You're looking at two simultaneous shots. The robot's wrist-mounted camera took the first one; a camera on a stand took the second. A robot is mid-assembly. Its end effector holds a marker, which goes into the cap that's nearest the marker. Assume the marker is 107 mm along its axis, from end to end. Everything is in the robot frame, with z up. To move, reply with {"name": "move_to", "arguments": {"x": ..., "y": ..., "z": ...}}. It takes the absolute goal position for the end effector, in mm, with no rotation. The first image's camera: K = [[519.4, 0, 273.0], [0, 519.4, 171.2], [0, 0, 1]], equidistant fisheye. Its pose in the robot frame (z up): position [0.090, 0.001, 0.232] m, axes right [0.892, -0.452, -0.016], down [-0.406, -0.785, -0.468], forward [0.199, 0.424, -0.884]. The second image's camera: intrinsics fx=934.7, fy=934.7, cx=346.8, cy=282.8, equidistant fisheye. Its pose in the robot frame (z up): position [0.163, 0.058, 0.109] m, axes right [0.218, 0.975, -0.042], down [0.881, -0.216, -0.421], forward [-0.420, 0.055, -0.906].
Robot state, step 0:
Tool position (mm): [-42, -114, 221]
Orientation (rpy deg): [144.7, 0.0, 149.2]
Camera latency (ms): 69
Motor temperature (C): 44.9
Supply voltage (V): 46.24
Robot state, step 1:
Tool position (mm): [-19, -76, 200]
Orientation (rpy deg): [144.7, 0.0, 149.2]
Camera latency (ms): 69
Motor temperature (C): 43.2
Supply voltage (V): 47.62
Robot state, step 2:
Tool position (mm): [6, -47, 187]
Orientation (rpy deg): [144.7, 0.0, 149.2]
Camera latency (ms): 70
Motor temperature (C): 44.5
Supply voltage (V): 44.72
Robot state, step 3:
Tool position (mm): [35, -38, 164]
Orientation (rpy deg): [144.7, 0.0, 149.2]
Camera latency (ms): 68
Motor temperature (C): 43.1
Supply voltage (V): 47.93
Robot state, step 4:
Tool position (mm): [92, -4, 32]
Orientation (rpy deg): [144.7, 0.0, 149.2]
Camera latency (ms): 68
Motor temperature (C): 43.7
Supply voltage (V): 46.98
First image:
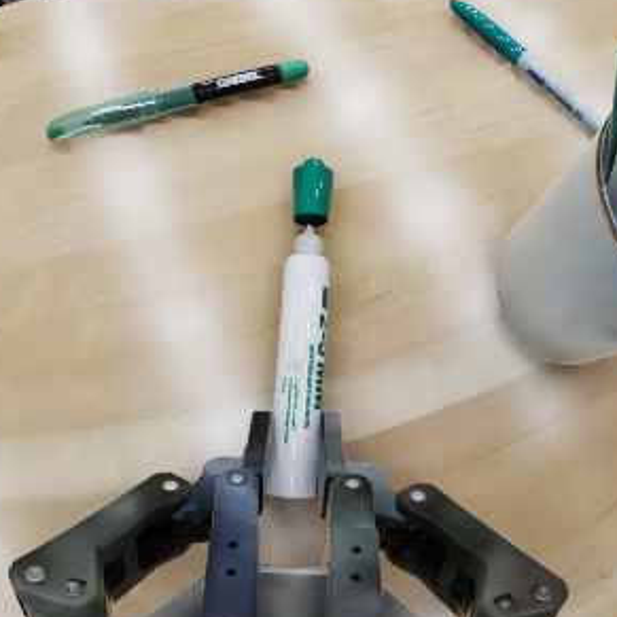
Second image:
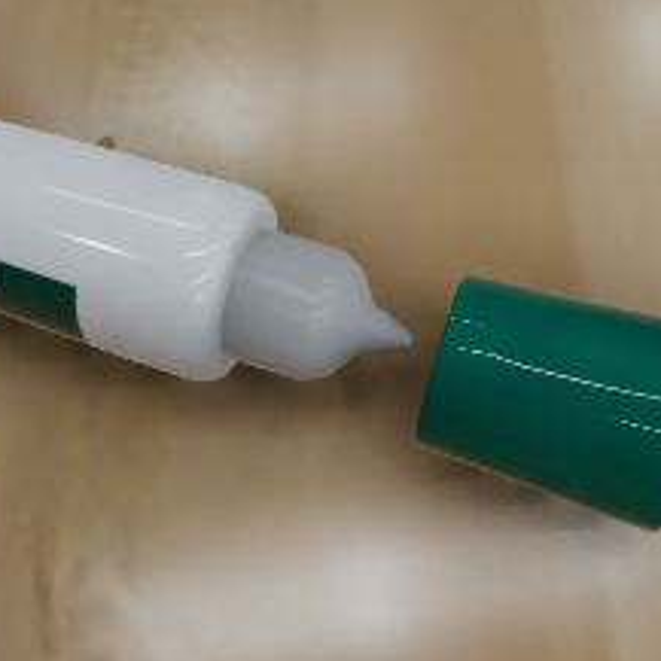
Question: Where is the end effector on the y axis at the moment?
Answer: -4 mm
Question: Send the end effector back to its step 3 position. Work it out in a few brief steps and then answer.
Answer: Now at [92, -4, 32]
Move by [-57, -34, 132]
x: 92 - 57 = 35
y: -4 - 34 = -38
z: 32 + 132 = 164
Answer: {"name": "move_to", "arguments": {"x": 35, "y": -38, "z": 164}}
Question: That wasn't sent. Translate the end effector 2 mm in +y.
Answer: {"name": "move_to", "arguments": {"x": 92, "y": -2, "z": 32}}
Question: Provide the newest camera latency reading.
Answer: 68 ms
